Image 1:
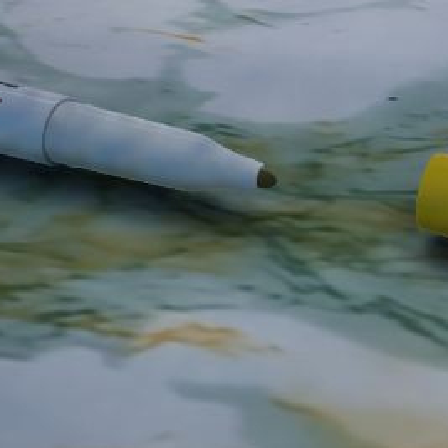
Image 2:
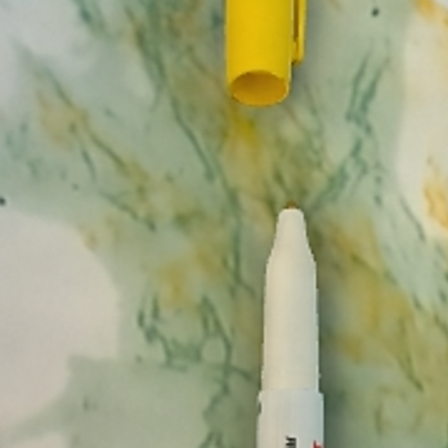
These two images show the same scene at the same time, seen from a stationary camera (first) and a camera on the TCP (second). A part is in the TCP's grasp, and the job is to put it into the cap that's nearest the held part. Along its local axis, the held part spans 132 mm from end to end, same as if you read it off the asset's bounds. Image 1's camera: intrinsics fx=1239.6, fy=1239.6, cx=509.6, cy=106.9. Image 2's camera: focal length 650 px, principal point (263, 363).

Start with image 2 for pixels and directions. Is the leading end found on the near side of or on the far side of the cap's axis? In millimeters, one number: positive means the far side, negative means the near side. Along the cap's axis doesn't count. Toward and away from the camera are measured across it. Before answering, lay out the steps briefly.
Image 2: leading end at (291, 200), cap at (258, 89)
Image 1: leading end at (276, 182), cap at (428, 190)
Let g be the gap along the axis, d the offset away from image 2's camera, and s the offset to the right in image 2
s ≈ 5.7 mm
In image 2 it looks 16.9 mm out along the axis: 0.82 g + 0.57 d - 0.02 s = 16.9
In image 1 it looks 3.3 mm across the axis (down is positive): 0.94 d + 0.35 s = 3.3
Solving: g = 19.8 mm, d = 1.4 mm
Answer: 1.4
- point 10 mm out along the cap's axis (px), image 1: (359, 175)
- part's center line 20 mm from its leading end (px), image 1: (143, 150)
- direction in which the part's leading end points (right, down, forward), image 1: [0.96, 0.20, -0.21]
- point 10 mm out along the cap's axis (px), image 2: (257, 142)
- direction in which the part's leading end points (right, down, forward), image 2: [0.01, -0.98, 0.21]
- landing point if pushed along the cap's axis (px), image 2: (291, 94)
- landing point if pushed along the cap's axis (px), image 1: (413, 213)
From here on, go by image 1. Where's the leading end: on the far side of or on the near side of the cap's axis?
near side
